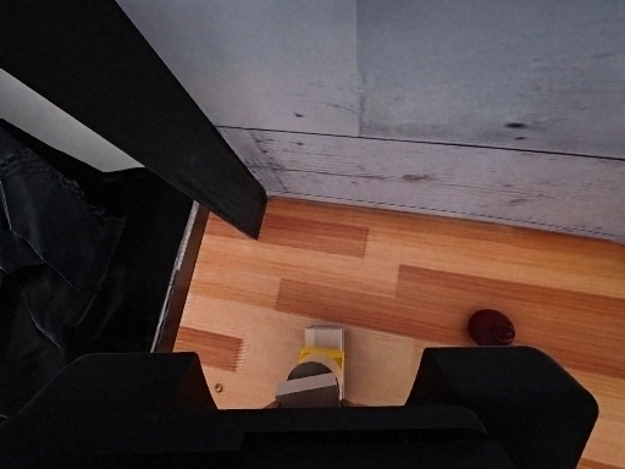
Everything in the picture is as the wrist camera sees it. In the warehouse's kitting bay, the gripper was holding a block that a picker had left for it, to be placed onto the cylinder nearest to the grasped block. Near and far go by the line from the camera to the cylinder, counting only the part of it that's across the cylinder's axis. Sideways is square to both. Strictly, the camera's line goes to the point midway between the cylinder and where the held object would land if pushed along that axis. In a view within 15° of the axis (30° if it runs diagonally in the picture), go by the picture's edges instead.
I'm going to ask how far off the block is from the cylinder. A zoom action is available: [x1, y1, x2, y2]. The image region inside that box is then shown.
[240, 320, 380, 460]
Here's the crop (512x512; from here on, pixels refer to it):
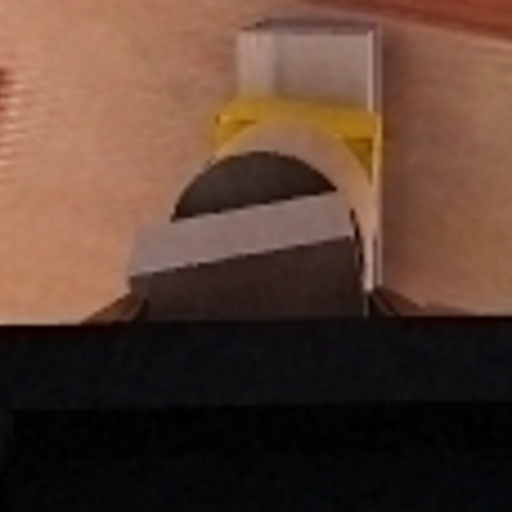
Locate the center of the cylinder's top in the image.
(262, 258)
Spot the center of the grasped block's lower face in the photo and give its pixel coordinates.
(257, 313)
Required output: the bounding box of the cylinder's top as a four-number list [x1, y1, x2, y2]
[160, 148, 366, 374]
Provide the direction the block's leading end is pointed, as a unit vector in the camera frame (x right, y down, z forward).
[-0.02, 0.06, 1.00]
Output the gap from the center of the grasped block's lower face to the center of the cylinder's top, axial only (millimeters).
8.0 mm
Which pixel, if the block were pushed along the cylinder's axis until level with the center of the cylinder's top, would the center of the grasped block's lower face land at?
(265, 295)
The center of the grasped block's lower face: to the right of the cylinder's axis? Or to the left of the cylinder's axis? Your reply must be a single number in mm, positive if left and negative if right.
-2.7
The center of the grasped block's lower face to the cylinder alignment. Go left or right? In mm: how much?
left, 2.7 mm
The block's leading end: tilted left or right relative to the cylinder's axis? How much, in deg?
left, 13°
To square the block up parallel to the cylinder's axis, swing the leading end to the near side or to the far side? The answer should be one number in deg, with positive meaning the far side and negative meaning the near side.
4
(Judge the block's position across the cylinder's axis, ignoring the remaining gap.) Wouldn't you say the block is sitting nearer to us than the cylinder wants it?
No
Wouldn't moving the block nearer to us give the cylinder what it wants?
Yes
